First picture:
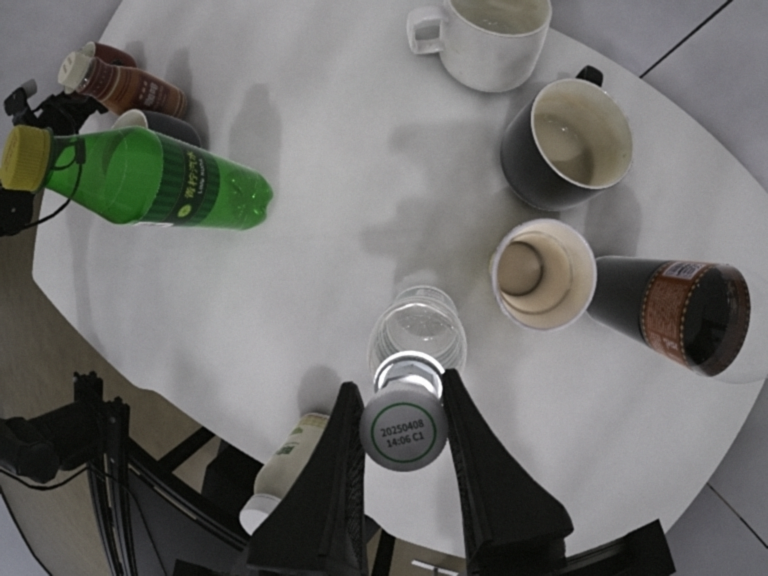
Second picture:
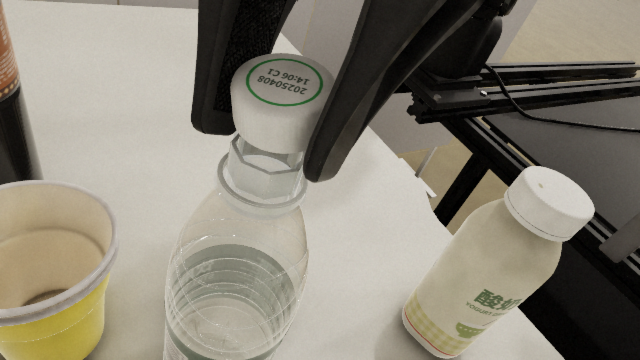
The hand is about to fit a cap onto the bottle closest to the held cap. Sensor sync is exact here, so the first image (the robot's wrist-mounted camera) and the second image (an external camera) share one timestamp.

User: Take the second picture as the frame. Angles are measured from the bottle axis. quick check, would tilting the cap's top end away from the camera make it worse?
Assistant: no

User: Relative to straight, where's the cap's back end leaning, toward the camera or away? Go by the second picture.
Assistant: It's leaning toward the camera.

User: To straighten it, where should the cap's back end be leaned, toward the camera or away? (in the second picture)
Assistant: It should be leaned away from the camera.

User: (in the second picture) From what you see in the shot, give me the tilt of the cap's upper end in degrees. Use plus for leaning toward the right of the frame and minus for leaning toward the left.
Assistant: -10°

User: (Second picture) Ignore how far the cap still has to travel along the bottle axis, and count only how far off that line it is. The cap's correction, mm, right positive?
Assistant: -1.8 mm

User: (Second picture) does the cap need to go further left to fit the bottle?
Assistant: yes

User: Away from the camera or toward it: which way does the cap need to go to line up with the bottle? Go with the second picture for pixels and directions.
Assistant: toward

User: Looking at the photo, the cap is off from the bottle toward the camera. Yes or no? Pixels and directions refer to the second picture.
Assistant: No

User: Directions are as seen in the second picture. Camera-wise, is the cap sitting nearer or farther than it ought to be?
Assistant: farther
